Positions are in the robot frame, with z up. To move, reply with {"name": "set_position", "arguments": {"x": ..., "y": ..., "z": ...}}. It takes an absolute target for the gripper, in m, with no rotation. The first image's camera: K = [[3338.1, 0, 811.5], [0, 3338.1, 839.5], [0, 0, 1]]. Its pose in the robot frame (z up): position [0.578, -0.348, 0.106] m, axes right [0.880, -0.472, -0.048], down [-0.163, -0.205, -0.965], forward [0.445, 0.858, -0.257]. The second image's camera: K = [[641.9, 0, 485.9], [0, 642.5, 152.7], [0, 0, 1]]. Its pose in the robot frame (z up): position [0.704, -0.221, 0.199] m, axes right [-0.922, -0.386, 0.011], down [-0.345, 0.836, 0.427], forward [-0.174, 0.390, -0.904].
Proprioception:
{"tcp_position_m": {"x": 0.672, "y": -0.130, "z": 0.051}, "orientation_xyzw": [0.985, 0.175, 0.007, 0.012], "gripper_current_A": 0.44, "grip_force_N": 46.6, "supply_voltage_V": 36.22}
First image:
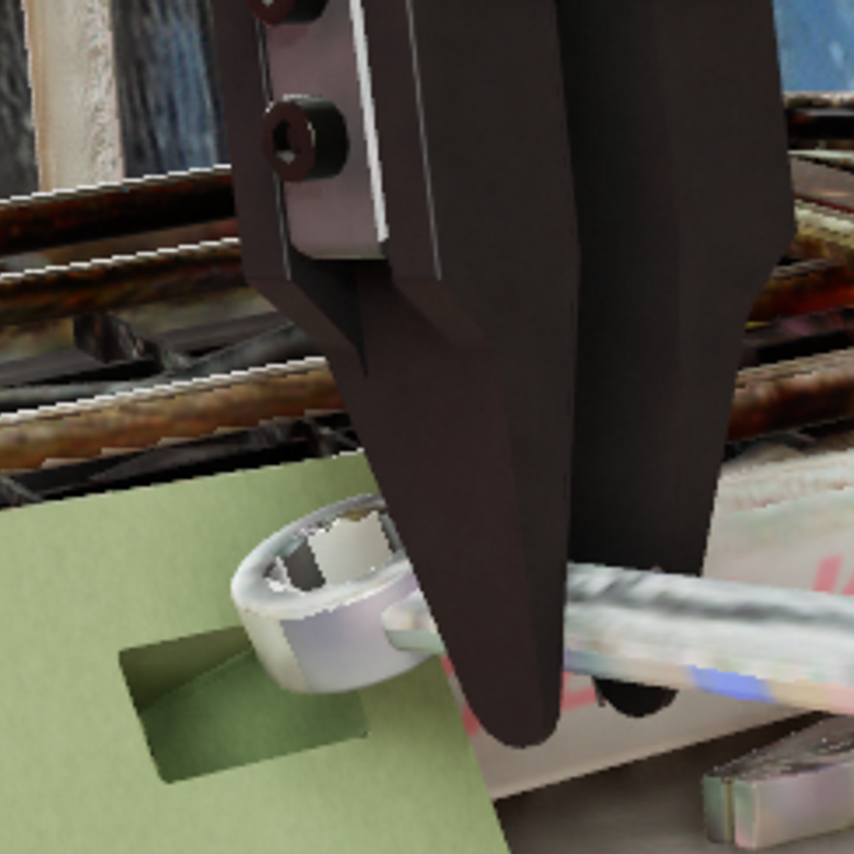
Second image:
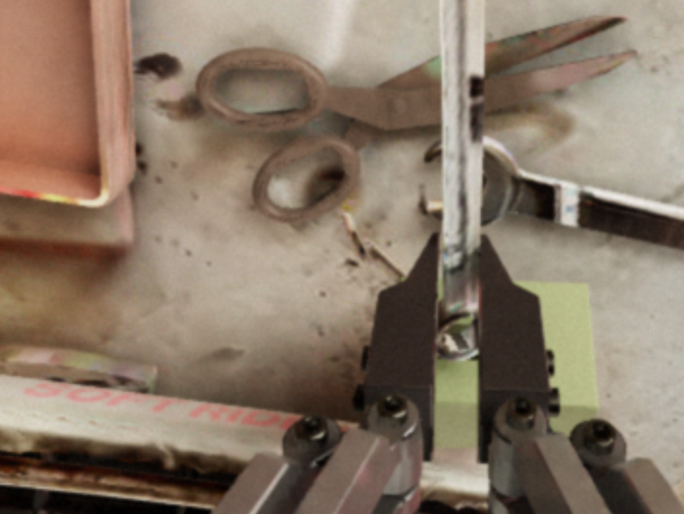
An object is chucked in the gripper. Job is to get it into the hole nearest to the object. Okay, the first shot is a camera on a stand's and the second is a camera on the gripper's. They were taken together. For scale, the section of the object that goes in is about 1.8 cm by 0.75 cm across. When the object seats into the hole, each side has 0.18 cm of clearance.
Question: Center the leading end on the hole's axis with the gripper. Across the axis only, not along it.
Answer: {"name": "set_position", "arguments": {"x": 0.673, "y": -0.133, "z": 0.045}}
